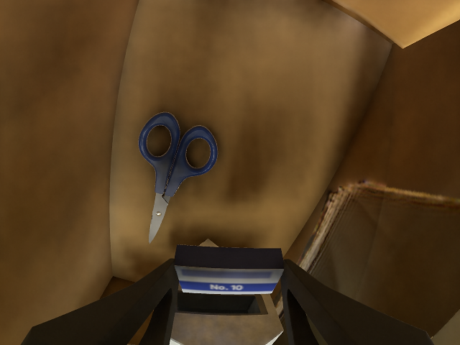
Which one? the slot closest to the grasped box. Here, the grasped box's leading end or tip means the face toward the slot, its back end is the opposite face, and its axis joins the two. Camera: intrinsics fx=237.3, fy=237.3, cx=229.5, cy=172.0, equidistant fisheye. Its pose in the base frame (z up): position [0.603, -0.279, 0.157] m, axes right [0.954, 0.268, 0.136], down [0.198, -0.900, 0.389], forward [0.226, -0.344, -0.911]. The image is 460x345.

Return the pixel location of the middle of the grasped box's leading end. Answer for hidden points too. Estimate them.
x=227, y=284

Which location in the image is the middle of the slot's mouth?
x=219, y=304

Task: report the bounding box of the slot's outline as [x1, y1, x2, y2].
[176, 292, 260, 313]

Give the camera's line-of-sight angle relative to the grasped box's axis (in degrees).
29

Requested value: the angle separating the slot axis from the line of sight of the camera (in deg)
39

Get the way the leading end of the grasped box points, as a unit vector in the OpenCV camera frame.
[-0.05, 0.83, 0.56]

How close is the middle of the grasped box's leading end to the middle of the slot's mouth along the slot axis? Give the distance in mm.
19.4 mm

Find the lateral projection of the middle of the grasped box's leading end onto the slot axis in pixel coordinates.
x=227, y=284

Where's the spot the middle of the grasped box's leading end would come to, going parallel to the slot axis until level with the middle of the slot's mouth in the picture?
x=219, y=304

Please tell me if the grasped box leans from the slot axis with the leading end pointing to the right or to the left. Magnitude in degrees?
8 degrees right

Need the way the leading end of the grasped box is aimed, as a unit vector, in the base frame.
[0.24, -0.95, -0.20]

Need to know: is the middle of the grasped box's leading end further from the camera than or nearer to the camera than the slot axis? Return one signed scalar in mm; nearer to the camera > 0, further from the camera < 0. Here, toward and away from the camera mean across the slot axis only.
0.1

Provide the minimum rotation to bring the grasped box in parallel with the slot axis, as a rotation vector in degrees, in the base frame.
[-12, 0, -14]

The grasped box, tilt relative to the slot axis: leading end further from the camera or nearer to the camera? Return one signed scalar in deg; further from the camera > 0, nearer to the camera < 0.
16

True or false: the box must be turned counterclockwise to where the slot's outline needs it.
True

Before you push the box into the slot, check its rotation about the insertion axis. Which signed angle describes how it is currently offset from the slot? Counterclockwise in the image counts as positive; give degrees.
-8°
